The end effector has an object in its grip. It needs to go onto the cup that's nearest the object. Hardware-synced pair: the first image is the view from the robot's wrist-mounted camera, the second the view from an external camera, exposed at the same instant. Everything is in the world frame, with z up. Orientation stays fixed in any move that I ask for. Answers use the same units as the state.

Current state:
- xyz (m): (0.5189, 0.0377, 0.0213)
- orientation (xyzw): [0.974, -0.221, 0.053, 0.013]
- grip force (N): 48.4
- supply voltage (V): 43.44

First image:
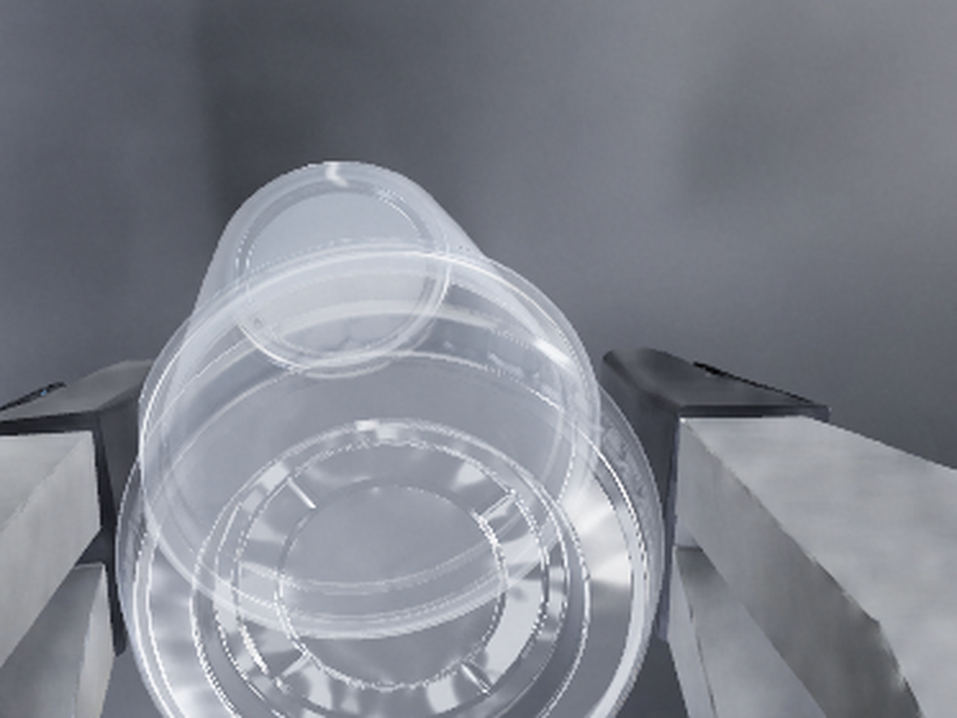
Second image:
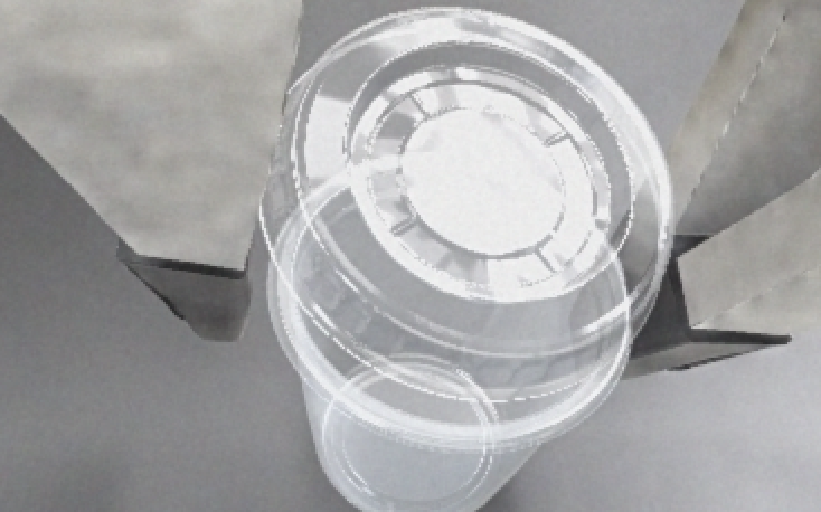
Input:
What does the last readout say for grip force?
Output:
48.4 N

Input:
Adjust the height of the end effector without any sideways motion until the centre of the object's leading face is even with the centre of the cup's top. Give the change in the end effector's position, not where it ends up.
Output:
(0.0000, 0.0000, -0.0118)

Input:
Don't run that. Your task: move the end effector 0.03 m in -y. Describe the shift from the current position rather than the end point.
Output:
(0.0000, -0.0300, 0.0000)
